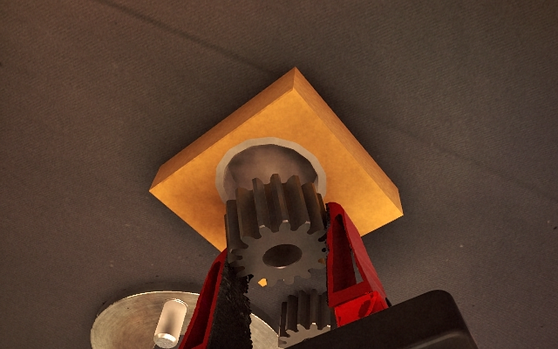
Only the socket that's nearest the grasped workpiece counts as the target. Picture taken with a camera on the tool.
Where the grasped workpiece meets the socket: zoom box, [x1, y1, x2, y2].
[200, 130, 380, 310]
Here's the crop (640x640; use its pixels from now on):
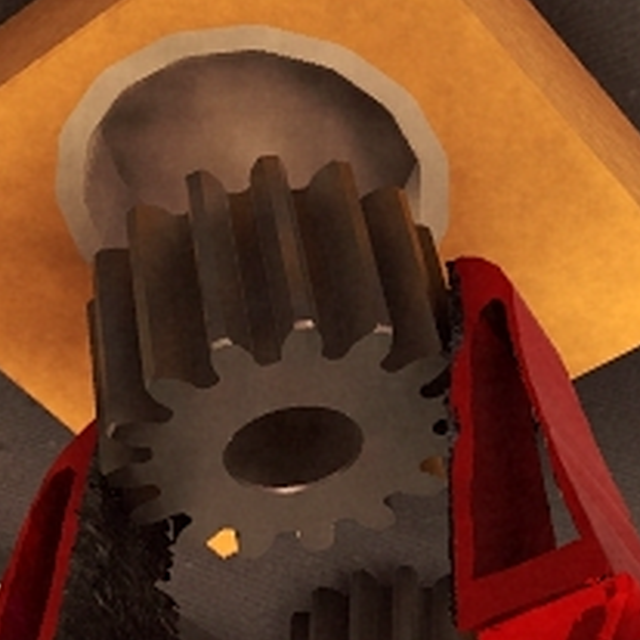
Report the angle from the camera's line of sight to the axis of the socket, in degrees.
38°
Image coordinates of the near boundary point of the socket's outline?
(270, 51)
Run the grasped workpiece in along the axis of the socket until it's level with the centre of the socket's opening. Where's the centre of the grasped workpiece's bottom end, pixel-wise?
(272, 195)
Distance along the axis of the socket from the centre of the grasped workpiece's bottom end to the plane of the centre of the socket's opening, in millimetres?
17 mm
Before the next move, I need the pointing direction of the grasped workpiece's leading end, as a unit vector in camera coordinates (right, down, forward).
[-0.15, -0.69, 0.71]
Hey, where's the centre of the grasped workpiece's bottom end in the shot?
(261, 280)
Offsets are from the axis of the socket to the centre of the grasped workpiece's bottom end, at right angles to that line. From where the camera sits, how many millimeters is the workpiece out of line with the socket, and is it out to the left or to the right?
3 mm, to the right
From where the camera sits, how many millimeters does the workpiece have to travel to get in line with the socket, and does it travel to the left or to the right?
3 mm, to the left
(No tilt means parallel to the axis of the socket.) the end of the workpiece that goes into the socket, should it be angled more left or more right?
right
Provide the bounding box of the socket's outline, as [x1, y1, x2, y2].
[83, 51, 421, 323]
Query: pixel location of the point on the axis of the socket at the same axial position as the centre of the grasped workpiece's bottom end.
(240, 279)
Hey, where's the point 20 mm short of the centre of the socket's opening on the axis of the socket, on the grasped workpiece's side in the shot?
(237, 297)
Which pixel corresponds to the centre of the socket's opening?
(251, 195)
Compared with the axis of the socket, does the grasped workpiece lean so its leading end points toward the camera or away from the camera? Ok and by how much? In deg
Toward, 7°
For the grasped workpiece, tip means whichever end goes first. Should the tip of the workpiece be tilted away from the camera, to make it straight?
Yes
